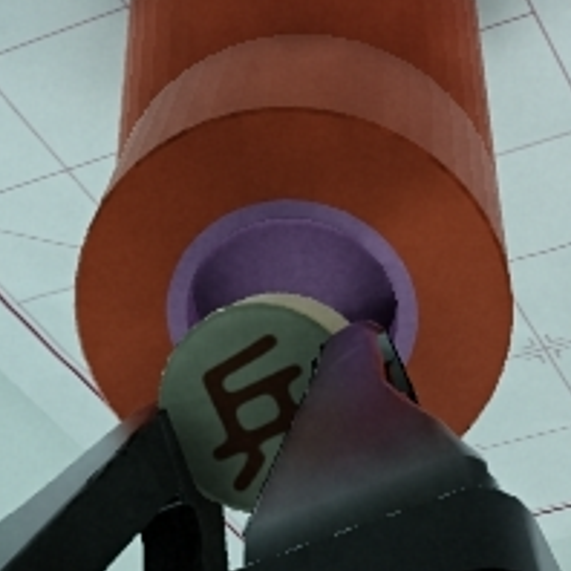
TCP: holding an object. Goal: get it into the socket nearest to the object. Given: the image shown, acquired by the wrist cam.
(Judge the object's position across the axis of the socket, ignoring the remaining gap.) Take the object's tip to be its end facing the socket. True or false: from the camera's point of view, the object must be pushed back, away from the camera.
False
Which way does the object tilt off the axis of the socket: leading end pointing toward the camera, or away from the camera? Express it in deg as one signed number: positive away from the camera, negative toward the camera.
18.7
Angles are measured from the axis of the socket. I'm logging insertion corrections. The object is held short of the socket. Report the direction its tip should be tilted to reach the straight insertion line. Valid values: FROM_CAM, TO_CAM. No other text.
TO_CAM
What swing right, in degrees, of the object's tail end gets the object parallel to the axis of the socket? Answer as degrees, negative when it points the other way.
10.3
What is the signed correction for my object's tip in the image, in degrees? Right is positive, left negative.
-10.3°
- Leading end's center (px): (281, 393)
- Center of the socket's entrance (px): (291, 316)
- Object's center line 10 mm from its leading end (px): (264, 405)
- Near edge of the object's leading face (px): (302, 294)
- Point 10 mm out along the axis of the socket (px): (286, 352)
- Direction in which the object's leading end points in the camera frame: [0.20, 0.00, 0.98]
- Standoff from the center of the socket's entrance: 14 mm
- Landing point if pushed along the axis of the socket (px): (289, 339)
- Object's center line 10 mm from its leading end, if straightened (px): (276, 434)
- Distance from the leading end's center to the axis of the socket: 3 mm
